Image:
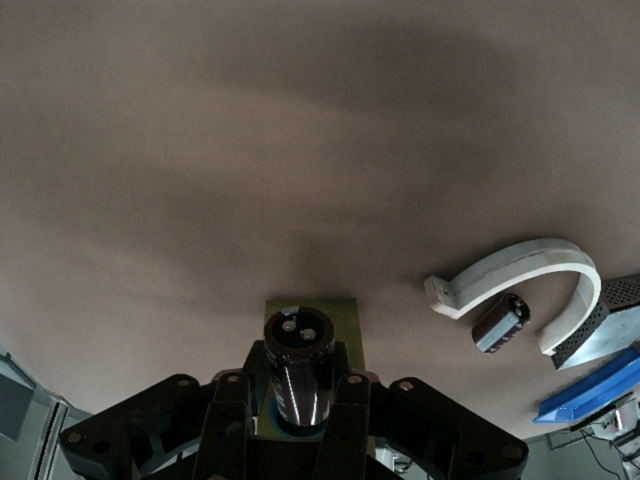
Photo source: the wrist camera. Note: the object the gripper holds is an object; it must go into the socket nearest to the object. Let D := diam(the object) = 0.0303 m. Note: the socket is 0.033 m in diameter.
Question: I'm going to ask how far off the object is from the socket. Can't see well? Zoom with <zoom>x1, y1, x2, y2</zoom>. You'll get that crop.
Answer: <zoom>220, 280, 420, 480</zoom>
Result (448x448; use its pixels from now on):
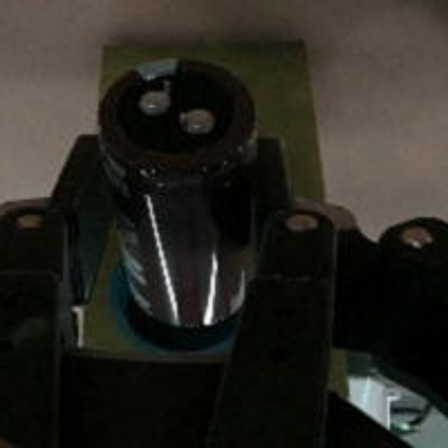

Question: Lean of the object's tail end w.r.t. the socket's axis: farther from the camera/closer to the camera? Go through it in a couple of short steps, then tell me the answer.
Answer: If it were straight, the object would be seen about 20° from end-on
It's seen about 31° from end-on
Its tail end leans 31 - 20 = 11° farther from the camera, so its leading end points closer to the camera
=> farther

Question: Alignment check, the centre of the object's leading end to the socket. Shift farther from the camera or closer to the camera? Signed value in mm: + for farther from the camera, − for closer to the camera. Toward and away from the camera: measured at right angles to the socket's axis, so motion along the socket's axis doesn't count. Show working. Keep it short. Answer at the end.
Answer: Leading end at (191, 275), socket at (184, 290)
Gap along the axis ≈ 3.1 mm
Pushed straight in, it lands at (191, 279)
Its miss has a component of 9.4 px farther from the camera
Scale that way ≈ 3.67 px/mm
Offset = 9.4 / 3.67 = 2.6 mm
=> -2.6

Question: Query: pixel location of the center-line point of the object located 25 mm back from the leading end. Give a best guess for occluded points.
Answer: (185, 218)

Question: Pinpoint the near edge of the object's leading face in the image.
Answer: (198, 328)

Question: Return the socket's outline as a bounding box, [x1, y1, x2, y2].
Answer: [117, 231, 251, 352]

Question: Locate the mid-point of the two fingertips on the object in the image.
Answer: (187, 179)

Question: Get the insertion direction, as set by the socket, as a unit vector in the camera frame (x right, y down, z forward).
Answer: [0.00, 0.75, 0.66]

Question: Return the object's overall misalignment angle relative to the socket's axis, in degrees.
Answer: 12
